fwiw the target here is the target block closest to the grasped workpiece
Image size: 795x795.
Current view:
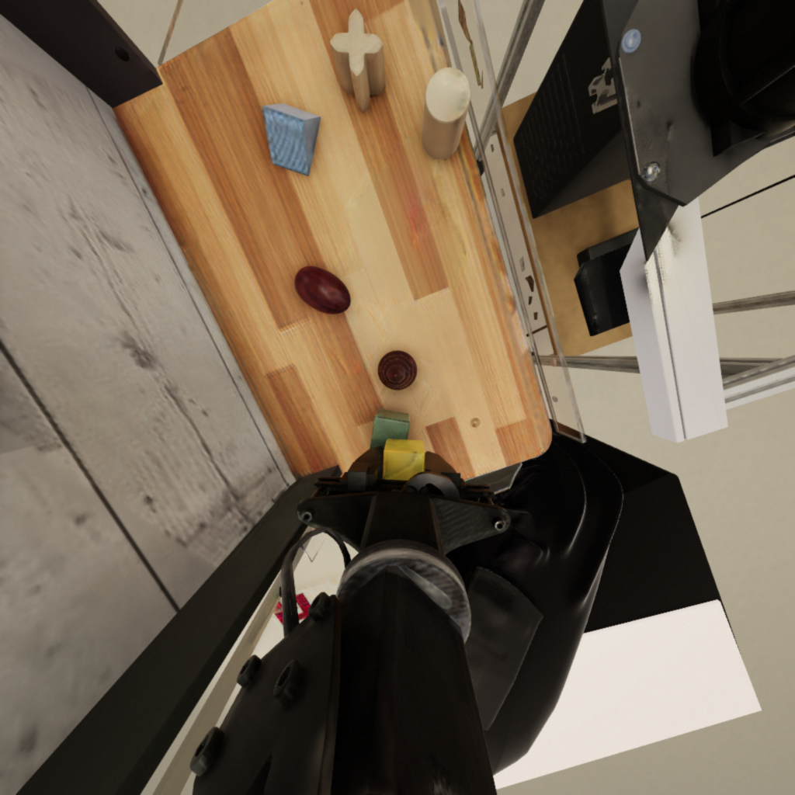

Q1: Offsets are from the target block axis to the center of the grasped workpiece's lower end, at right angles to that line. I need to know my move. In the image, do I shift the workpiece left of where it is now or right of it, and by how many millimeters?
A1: Left of it, 14.4 mm
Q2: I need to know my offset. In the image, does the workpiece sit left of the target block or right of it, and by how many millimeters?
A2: Right of it, 14.4 mm
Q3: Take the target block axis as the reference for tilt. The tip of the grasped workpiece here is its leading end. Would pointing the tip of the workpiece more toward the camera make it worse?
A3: No
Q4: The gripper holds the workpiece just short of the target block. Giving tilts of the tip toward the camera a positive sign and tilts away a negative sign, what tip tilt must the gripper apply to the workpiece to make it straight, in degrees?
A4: +4°
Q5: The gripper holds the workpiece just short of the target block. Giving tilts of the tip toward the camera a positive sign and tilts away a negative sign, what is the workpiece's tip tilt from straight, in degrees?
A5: -4°
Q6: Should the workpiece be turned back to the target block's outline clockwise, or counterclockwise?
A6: clockwise
